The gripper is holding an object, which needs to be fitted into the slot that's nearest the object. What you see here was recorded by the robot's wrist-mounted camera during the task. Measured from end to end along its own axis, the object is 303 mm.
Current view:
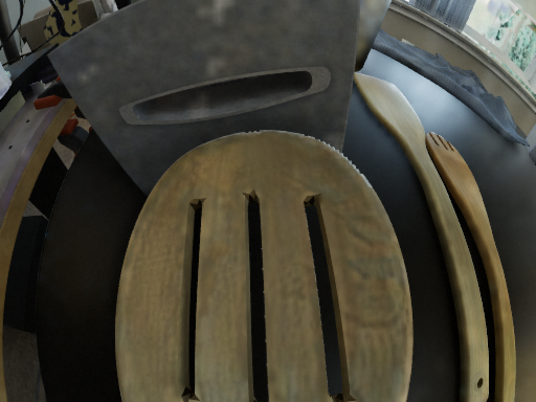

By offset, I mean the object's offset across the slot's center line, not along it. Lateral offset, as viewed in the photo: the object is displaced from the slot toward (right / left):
Right
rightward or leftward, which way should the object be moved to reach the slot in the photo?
leftward
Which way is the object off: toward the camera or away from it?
Away from the camera, 5.6 mm.
